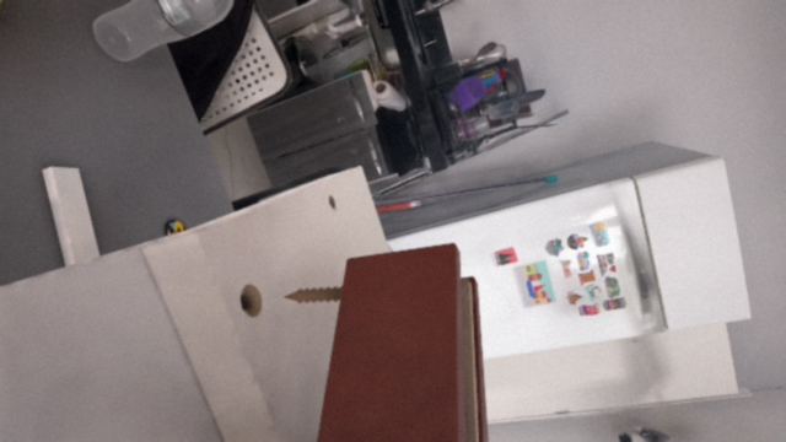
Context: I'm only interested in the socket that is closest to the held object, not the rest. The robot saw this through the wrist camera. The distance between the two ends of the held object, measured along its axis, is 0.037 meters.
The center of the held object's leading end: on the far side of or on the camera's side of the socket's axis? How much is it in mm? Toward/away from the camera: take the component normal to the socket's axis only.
Far side, 3.8 mm
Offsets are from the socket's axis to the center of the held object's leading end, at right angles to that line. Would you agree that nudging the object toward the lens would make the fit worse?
No
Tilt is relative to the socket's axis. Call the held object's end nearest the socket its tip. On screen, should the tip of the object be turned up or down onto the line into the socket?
down
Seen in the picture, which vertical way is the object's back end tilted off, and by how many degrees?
Down, 8.2°
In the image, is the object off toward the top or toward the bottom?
Bottom
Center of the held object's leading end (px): (282, 297)
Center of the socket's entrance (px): (251, 300)
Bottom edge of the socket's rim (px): (254, 314)
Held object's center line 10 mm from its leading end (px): (320, 294)
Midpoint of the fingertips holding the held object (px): (414, 275)
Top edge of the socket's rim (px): (249, 286)
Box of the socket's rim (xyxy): [242, 286, 260, 314]
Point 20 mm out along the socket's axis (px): (327, 283)
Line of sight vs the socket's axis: 53.0°
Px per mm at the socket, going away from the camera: 2.8
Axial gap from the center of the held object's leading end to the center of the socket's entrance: 5.8 mm
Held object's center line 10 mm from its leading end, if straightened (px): (320, 288)
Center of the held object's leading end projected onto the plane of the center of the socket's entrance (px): (262, 301)
